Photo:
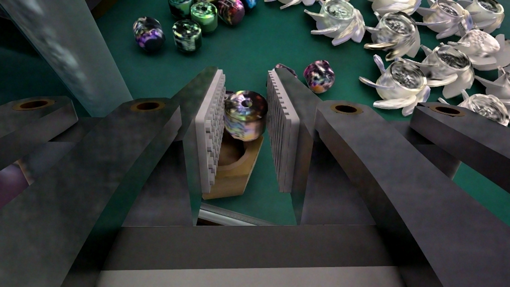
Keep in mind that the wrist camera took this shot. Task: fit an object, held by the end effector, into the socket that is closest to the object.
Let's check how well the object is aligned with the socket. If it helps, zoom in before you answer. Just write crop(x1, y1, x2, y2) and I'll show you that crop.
crop(140, 60, 300, 220)
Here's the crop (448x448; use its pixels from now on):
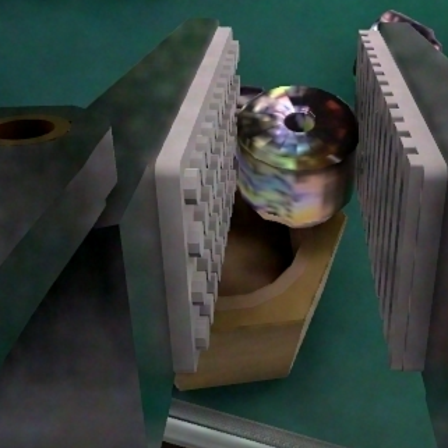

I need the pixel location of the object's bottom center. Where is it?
[295, 199]

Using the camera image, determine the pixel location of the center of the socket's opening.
[226, 225]

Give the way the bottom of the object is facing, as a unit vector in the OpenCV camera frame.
[-0.06, 0.65, 0.76]

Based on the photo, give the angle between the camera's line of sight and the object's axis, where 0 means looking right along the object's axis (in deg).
43°

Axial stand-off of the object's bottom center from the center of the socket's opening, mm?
2.8 mm

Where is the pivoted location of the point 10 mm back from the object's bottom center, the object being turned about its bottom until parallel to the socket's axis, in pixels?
[301, 165]

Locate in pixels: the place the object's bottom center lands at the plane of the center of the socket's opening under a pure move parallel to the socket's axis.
[293, 207]

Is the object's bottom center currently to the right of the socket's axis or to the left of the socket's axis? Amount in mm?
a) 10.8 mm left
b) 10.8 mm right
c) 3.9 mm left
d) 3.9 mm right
b

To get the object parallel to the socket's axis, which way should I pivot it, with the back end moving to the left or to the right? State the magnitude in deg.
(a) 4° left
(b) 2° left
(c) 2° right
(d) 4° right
d

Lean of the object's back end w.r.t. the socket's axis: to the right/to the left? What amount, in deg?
Left, 4°

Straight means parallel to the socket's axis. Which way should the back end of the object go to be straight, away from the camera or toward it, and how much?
Toward the camera, 12 degrees.

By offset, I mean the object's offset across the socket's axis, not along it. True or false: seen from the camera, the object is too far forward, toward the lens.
False
